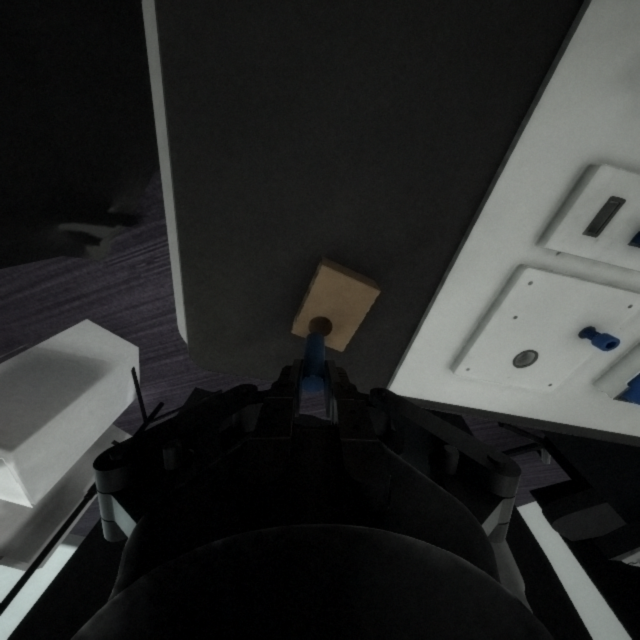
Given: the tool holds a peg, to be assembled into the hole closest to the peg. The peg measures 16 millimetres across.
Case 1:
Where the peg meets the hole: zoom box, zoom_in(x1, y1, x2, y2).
zoom_in(250, 290, 360, 400)
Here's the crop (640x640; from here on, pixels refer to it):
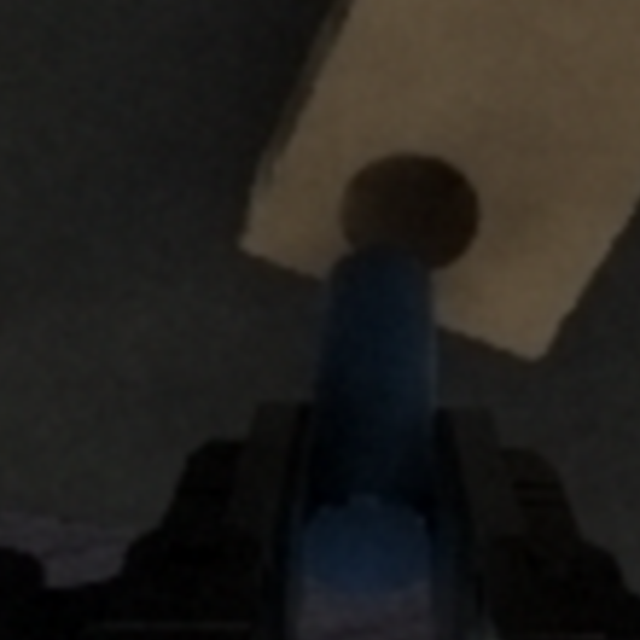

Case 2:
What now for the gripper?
Move the peg 3.8 mm right and 12.3 mm to the near side. Then guide it straight in.

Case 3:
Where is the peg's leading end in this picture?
[379, 289]

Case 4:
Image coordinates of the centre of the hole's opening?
[409, 215]

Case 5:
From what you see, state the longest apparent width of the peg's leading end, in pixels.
109 px

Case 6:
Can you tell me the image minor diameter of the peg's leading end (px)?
88 px

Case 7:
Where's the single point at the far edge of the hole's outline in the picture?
[406, 274]

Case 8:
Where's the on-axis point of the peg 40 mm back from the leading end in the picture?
[369, 487]

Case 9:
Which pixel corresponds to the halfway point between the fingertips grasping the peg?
[369, 503]

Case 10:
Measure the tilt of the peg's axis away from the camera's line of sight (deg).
36°

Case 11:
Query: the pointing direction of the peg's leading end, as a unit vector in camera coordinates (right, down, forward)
[0.01, -0.52, 0.86]

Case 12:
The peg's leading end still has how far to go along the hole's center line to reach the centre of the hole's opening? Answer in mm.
0.9 mm

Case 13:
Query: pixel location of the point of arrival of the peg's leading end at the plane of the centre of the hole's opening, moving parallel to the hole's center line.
[379, 285]
